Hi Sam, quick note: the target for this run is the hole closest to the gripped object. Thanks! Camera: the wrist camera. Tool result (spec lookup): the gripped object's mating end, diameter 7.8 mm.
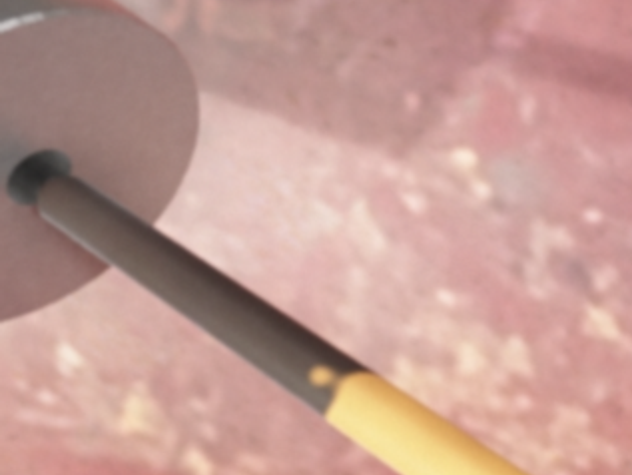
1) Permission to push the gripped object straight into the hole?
No. Tilt the gripped object's rear end 7° to the far side, pivoting on its leading end. Shift the gripped object 1.7 mm to the near side. Then guide it straight in.

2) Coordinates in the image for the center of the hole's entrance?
x=39, y=177

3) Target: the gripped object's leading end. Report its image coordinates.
x=52, y=190

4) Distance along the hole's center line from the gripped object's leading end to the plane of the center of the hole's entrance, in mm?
1.2 mm
